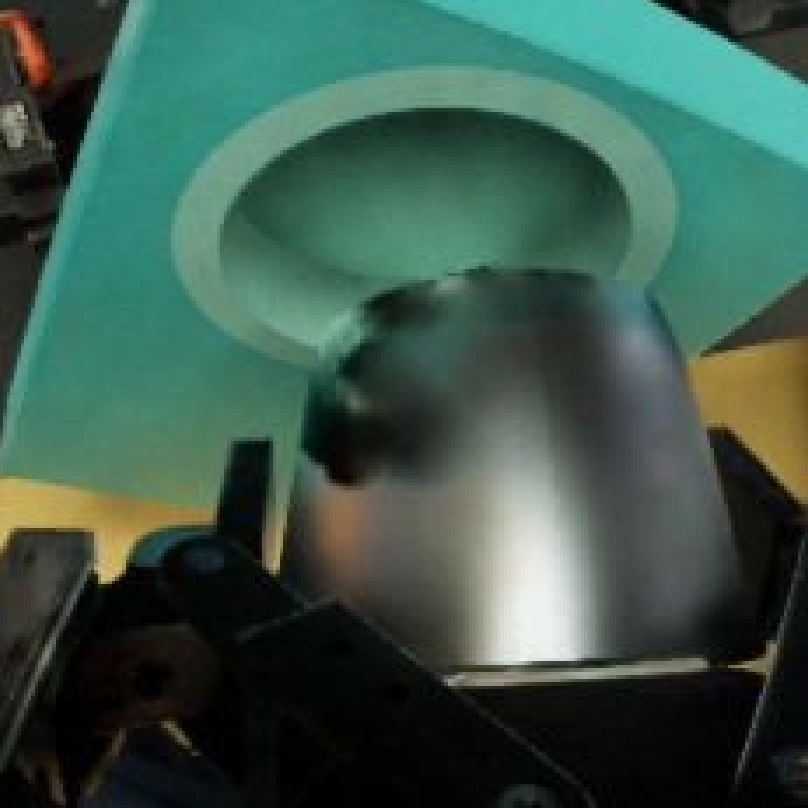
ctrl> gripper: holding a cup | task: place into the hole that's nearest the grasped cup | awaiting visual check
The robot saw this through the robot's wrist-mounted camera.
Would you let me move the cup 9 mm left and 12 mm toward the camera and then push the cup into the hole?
No. Tilt the cup's back end 2 degrees right and 13 degrees toward the camera, pivoting on its leading end. Then make that move, and guide it straight in.
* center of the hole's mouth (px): [427, 256]
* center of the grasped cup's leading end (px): [492, 328]
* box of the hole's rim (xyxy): [219, 107, 632, 360]
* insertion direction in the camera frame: [0.02, -0.87, 0.50]
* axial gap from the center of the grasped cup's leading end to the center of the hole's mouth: 7 mm
